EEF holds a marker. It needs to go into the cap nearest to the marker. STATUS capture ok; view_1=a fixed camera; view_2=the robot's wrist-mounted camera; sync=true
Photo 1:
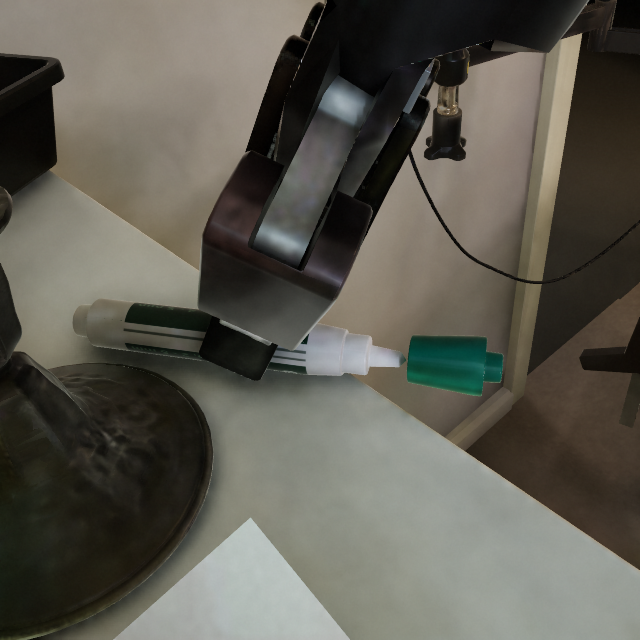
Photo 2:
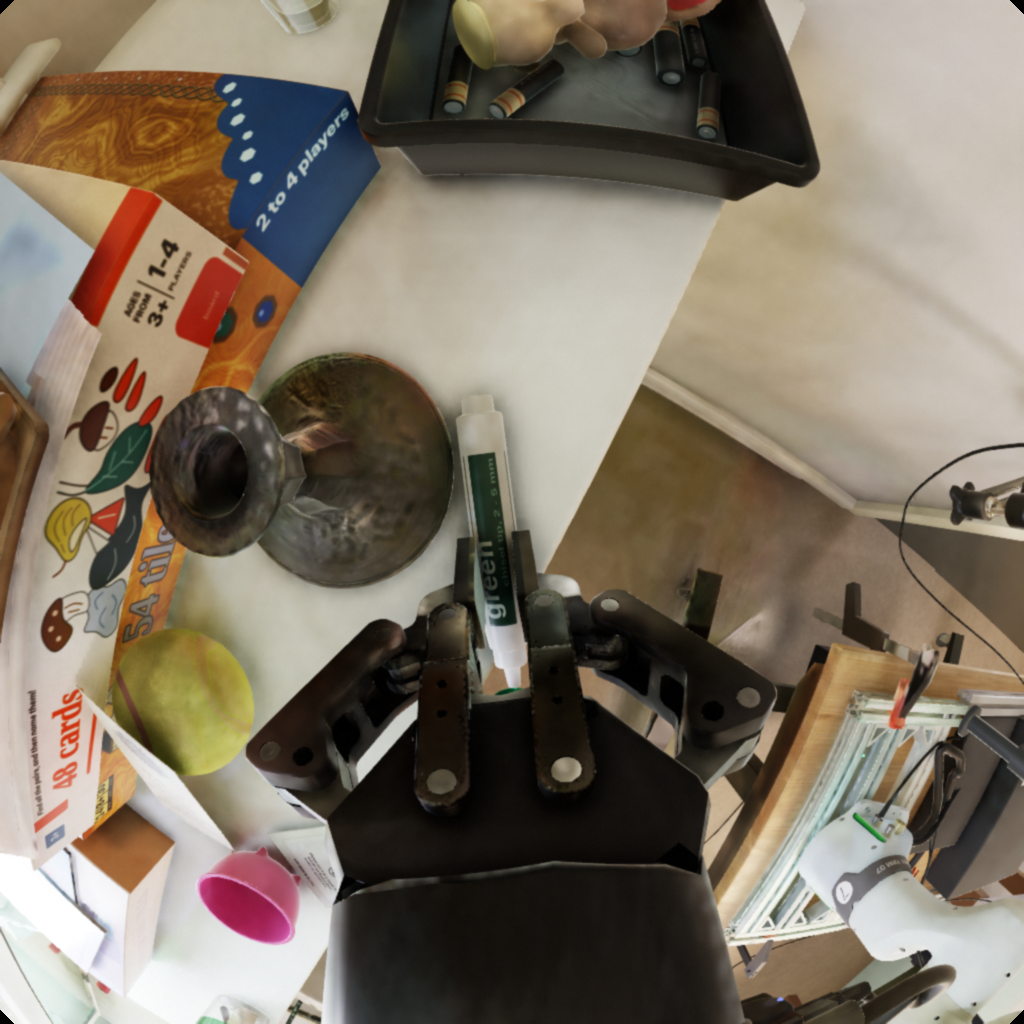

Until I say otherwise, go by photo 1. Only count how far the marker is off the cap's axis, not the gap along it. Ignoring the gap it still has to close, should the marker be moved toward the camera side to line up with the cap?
Yes
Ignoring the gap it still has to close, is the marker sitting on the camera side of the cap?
No
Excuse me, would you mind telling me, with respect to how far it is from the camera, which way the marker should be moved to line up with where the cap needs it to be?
Nearer the camera
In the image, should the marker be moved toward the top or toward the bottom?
Top
